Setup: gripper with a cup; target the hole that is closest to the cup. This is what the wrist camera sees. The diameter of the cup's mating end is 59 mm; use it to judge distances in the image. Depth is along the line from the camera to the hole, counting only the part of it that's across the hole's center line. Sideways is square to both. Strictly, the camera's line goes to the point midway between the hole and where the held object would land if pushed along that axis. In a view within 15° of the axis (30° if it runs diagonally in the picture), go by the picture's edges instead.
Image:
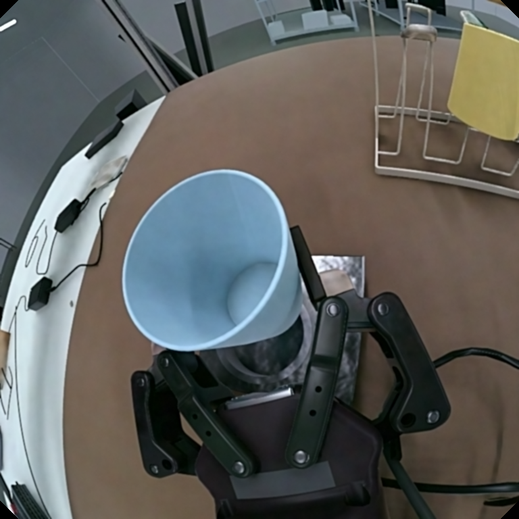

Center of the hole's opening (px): (259, 333)
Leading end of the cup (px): (263, 299)
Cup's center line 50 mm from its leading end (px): (230, 277)
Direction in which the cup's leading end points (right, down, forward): [0.34, 0.35, 0.87]
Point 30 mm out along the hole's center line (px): (242, 326)
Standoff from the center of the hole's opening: 11.1 mm
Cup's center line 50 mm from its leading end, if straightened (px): (230, 272)
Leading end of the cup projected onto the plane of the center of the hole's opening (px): (268, 303)

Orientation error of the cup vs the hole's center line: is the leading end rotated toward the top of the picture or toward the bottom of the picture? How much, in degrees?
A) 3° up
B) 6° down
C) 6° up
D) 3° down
A

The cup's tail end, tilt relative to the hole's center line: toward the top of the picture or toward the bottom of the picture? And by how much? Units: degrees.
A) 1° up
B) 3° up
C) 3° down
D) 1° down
C

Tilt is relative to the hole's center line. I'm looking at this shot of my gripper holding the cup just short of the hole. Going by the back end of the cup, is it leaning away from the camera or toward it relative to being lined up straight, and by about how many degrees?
Toward the camera, 2°
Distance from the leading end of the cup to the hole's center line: 22.3 mm
